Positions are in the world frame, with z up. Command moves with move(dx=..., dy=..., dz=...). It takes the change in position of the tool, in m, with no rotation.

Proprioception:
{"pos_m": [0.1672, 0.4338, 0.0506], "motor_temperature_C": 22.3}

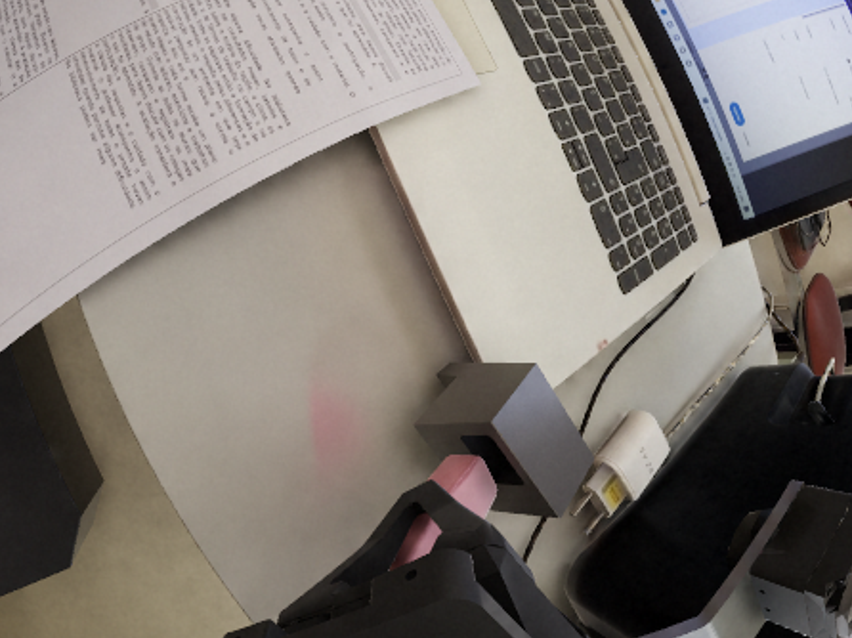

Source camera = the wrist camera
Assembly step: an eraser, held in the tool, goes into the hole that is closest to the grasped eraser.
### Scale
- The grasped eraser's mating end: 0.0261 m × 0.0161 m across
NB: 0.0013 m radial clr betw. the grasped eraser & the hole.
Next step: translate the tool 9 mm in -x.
move(dx=-0.0090, dy=0.0000, dz=0.0000)

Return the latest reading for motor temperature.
22.3 C
